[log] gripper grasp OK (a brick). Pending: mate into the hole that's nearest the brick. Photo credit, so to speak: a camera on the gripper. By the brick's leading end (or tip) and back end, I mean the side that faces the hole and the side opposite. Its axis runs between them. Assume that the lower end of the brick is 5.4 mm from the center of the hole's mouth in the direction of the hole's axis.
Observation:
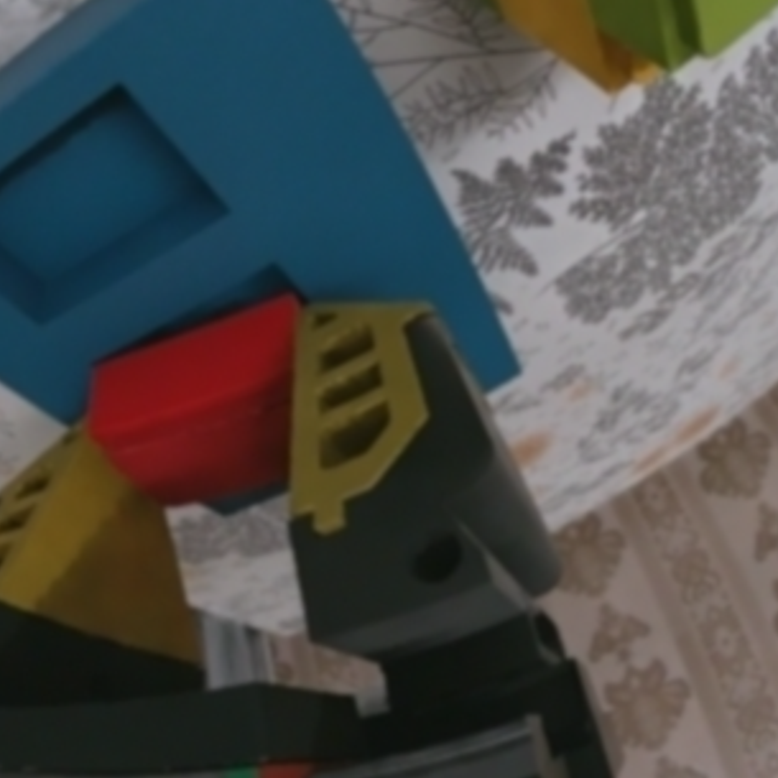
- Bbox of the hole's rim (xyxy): [89, 261, 344, 426]
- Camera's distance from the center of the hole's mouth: 14.7 cm
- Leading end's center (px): (220, 374)
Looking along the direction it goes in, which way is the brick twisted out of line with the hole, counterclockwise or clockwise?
It's twisted 8° clockwise out of line.
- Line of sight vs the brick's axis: 50°
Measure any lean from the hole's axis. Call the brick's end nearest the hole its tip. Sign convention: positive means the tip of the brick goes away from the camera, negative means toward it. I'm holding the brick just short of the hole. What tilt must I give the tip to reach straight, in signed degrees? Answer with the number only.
-2
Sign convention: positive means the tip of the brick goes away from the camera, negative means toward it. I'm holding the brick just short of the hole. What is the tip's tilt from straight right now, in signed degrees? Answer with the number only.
2
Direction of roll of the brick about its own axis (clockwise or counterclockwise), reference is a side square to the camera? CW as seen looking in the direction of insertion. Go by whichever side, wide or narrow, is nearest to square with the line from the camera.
Counterclockwise
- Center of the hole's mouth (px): (219, 355)
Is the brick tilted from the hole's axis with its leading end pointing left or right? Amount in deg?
4° right
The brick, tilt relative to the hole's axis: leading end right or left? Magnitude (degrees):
4° right
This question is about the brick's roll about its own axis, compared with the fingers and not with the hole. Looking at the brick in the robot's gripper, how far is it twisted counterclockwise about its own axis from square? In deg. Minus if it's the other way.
-8
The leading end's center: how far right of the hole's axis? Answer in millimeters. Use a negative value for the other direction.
-0.4
